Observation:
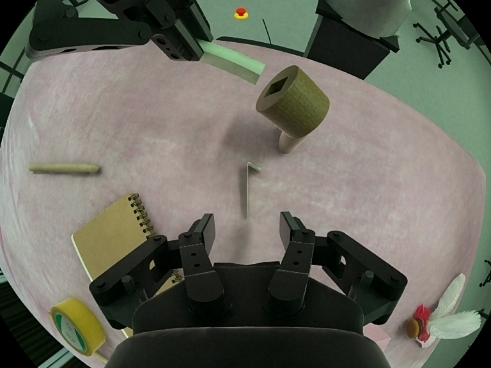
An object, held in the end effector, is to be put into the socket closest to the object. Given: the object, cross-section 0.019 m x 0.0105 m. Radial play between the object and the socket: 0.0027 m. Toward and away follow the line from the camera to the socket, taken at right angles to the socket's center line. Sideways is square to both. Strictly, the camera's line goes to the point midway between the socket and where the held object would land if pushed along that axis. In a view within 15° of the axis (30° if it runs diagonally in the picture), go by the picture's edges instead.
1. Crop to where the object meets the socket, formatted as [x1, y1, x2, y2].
[190, 0, 320, 130]
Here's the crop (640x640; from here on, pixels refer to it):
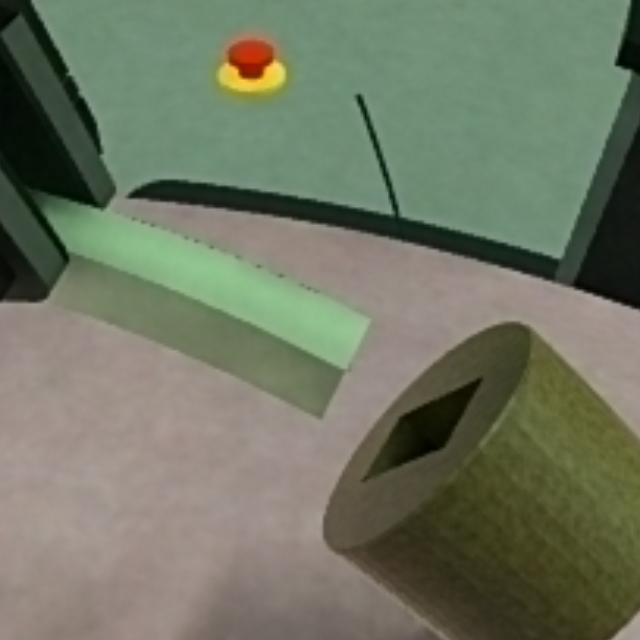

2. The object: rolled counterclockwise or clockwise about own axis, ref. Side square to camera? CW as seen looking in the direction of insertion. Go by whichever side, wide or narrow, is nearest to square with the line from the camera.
counterclockwise

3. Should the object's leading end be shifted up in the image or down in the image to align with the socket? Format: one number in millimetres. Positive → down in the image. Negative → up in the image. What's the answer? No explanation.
-0.3

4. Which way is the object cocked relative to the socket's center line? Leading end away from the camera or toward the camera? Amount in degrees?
toward, 11.0°

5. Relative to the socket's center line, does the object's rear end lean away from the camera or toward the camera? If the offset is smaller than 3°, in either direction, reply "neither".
away

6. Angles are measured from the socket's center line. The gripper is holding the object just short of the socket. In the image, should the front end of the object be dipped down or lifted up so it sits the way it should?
down

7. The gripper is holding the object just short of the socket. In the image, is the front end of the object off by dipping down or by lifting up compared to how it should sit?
up

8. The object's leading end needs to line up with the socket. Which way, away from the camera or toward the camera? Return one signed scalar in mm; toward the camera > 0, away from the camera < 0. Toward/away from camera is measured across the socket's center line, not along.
-6.7

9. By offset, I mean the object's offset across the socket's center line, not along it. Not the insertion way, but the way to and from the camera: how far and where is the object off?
6.7 mm too close to the camera
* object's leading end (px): [345, 371]
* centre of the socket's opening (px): [420, 430]
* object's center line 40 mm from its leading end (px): [97, 272]
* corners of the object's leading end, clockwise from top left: [371, 318], [345, 371], [320, 419], [344, 371]
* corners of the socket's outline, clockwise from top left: [400, 416], [485, 375], [444, 447], [360, 482]
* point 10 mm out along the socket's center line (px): [373, 391]
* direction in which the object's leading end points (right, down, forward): [0.91, 0.37, 0.17]
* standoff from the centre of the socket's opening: 17.0 mm
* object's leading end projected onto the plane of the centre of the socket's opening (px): [429, 440]
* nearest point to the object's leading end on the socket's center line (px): [339, 364]
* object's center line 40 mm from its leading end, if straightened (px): [123, 212]
